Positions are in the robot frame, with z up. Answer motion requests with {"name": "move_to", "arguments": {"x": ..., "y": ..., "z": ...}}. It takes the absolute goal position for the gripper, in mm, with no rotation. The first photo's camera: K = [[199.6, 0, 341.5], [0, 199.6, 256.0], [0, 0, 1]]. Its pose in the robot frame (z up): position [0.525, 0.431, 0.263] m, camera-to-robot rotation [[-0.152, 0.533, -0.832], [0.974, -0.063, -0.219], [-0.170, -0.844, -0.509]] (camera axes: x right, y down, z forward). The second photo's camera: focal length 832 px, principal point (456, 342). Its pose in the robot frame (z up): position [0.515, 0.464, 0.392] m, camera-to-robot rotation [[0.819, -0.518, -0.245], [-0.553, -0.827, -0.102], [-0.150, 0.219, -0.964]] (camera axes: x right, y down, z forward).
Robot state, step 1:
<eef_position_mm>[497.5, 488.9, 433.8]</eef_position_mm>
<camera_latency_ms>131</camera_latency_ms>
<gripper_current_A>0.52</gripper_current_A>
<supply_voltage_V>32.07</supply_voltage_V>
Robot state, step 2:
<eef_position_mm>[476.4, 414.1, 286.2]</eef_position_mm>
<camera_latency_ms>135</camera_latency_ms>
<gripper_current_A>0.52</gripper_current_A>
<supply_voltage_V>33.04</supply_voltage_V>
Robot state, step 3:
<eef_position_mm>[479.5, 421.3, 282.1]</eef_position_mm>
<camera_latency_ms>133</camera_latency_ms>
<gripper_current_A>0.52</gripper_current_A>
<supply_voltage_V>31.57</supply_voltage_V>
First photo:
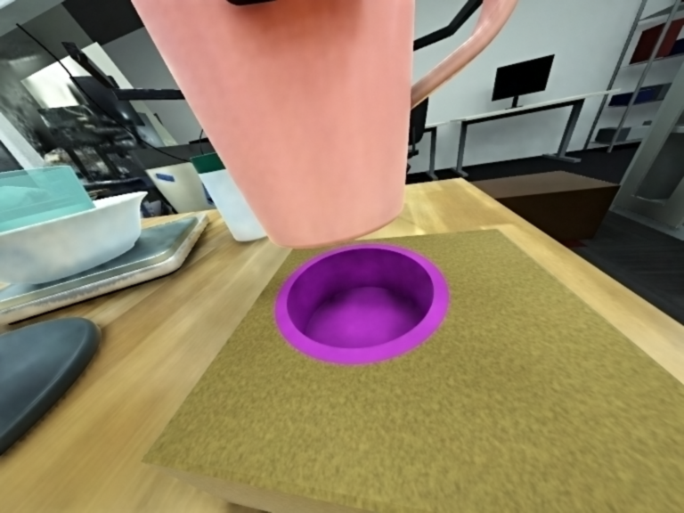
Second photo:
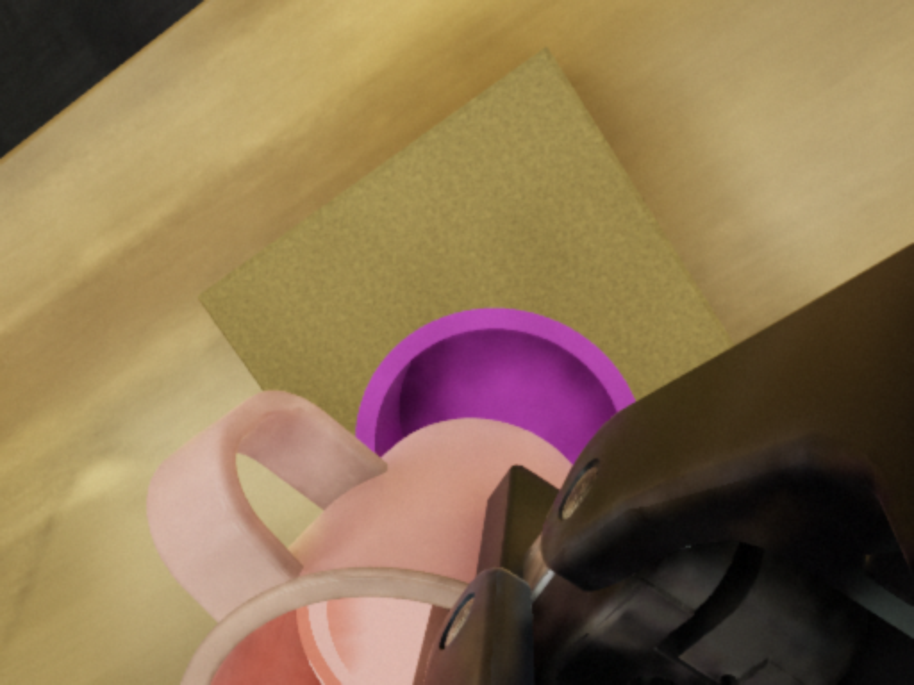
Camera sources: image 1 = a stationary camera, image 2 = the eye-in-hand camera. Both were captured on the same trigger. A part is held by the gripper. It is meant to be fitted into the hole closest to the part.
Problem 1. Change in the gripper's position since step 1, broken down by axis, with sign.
[-18.0, -67.6, -151.7]
